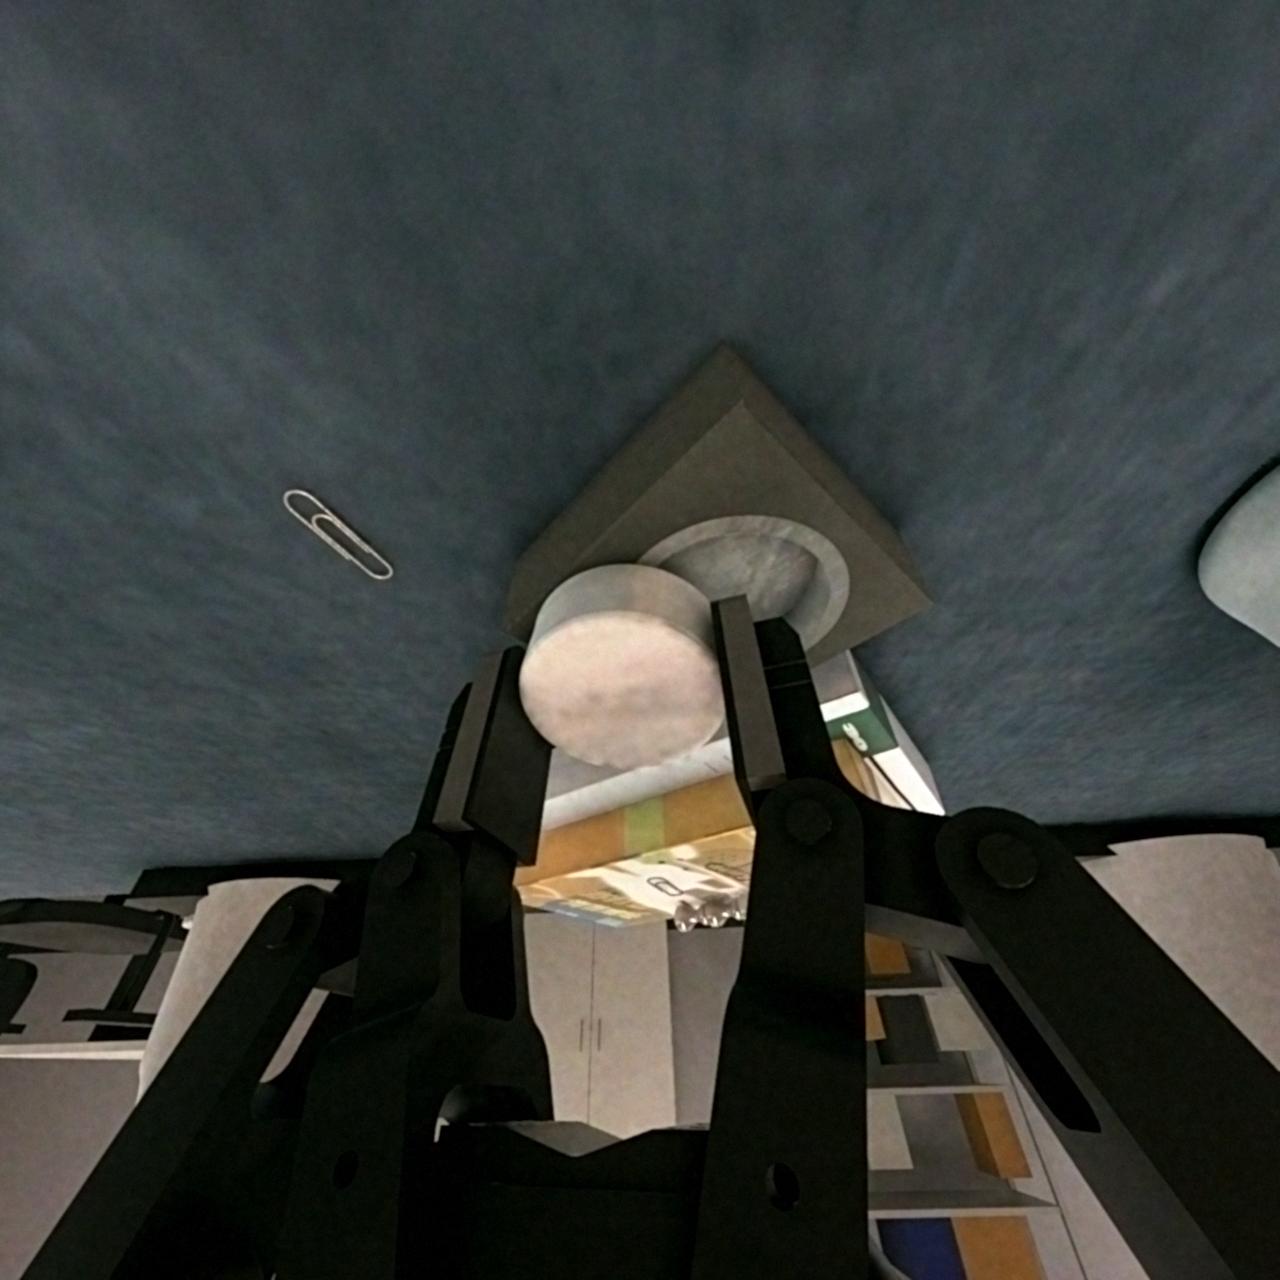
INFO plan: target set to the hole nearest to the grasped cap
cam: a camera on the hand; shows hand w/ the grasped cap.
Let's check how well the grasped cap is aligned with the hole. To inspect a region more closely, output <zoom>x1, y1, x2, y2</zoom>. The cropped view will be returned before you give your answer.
<zoom>330, 350, 920, 940</zoom>
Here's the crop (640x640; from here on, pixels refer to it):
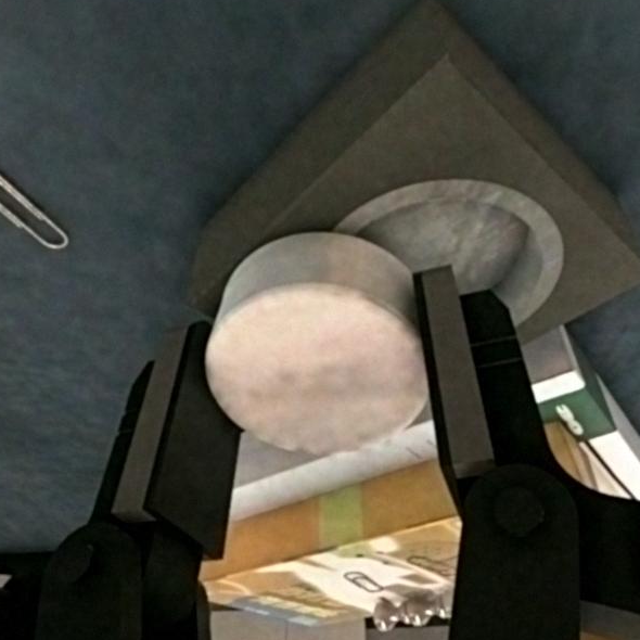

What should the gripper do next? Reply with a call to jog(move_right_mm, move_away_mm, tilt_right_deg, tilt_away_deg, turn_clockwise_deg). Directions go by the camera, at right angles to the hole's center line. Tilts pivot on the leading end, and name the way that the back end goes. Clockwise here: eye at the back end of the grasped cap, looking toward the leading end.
jog(22.4, -2.2, 3, 14, 0)

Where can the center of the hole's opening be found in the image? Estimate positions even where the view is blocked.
[434, 282]

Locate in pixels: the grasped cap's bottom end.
[324, 322]

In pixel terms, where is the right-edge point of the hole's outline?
[541, 271]

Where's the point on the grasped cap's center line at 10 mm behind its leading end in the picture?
[320, 356]

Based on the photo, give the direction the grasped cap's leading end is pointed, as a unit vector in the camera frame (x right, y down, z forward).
[0.05, -0.60, 0.80]

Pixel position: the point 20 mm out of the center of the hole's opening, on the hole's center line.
[450, 365]

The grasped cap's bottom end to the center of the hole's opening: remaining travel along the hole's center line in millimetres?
5.8 mm

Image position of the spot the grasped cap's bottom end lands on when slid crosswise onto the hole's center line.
[438, 304]

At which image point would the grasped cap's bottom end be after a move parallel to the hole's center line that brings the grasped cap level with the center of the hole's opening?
[324, 301]
